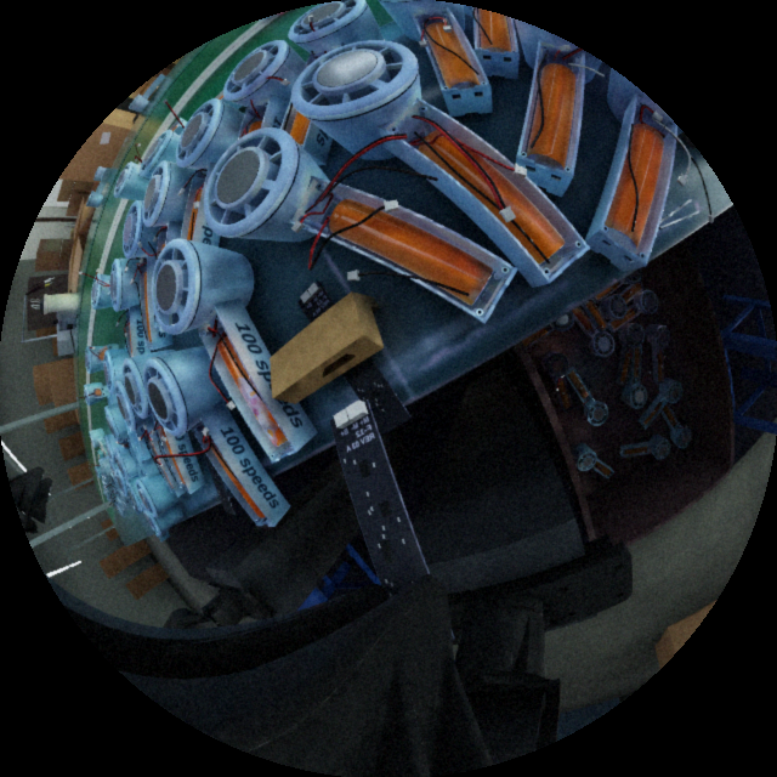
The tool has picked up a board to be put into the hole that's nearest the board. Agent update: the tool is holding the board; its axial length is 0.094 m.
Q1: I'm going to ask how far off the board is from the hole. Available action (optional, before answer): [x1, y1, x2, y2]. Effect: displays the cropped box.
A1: [240, 310, 590, 660]
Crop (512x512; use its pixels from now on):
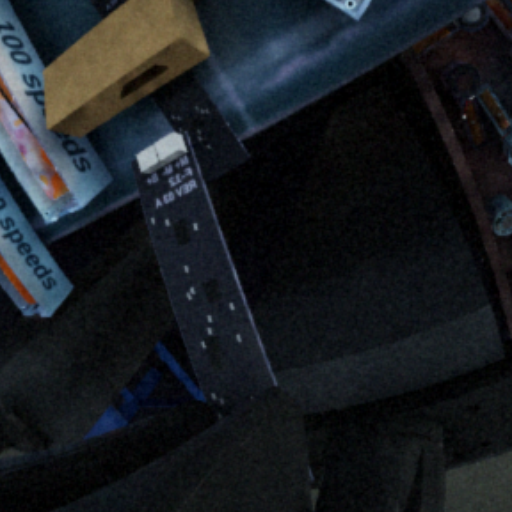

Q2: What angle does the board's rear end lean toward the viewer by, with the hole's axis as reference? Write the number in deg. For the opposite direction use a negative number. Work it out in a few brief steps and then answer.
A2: If it were straight, the board would be seen about 67° from end-on
It's seen about 66° from end-on
Its rear end leans 67 - 66 = 1° toward the viewer, so its leading end points away from the viewer
=> 1

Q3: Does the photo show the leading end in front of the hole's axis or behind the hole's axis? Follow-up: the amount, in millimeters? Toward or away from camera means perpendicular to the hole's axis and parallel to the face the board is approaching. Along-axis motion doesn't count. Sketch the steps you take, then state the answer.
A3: Leading end at x=152, y=145, hole at x=139, y=81
Gap along the axis ≈ 23.9 mm
Pushed straight in, it lands at x=137, y=70
Its miss has a component of 10.9 px toward the viewer
Scale that way ≈ 1.83 px/mm
Offset = 10.9 / 1.83 = 6.0 mm
=> 6.0 mm in front

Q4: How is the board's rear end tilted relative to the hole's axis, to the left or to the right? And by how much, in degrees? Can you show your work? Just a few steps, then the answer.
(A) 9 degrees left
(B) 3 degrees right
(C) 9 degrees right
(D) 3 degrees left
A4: Leading end at x=152, y=145
50 mm back along its center line: x=212, y=334
If it were straight, that would be at x=201, y=337
The difference has a component of 11.8 px to the right
At about 4.34 px/mm, that's 11.8 / 4.34 = 2.7 mm
Its rear end leans asin(2.7 / 50) = 3° that way, so its leading end points to the left
=> B

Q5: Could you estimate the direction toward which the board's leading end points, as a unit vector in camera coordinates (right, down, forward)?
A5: [-0.32, -0.84, 0.43]

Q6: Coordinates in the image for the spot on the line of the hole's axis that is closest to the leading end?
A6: x=154, y=153
